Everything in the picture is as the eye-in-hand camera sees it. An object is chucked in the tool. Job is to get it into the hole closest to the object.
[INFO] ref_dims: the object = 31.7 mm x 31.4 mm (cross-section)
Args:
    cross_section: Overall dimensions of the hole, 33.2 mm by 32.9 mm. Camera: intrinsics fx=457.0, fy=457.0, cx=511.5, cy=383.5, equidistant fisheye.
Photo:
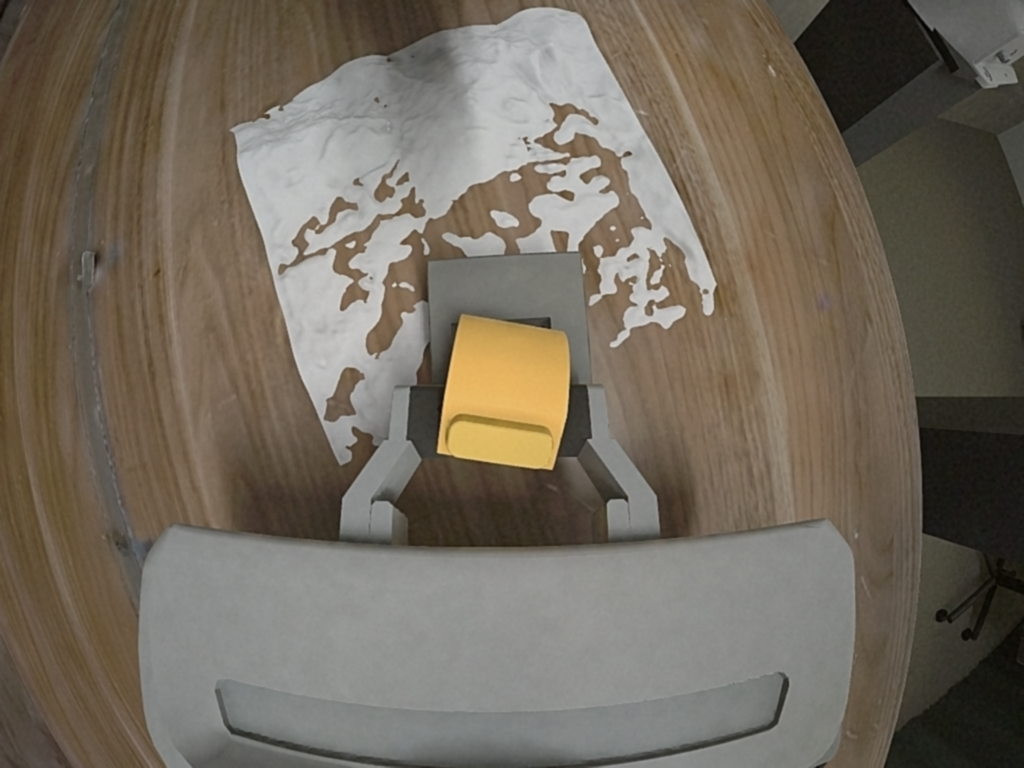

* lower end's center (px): (503, 370)
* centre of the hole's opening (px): (503, 369)
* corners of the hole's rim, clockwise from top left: (450, 323), (550, 316), (557, 415), (456, 422)
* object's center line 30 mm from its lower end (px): (505, 412)
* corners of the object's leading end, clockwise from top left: (461, 313), (564, 331), (543, 422), (446, 407)
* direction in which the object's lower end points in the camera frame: [-0.03, -0.37, 0.93]
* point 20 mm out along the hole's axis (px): (504, 365)

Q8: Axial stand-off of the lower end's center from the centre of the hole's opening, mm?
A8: Can't tell exactly when looking along the axis: about 0 to 14 mm. A side view would help.
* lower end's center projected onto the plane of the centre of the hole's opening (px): (503, 371)

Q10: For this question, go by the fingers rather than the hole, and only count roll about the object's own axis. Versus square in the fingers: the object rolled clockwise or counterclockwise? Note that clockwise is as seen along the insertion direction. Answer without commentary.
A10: clockwise

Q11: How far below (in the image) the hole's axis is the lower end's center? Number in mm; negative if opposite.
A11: +1

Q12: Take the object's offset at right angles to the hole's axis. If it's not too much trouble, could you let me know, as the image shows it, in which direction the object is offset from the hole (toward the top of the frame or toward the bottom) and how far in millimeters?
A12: Toward the bottom of the frame, 1 mm

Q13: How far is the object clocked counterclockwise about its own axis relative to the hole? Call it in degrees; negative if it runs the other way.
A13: -14

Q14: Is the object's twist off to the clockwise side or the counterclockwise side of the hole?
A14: clockwise

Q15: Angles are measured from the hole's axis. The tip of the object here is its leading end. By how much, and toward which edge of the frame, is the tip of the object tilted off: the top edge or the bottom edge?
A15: 23° toward the top edge

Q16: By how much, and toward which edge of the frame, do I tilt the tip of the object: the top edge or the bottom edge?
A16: 23° toward the bottom edge
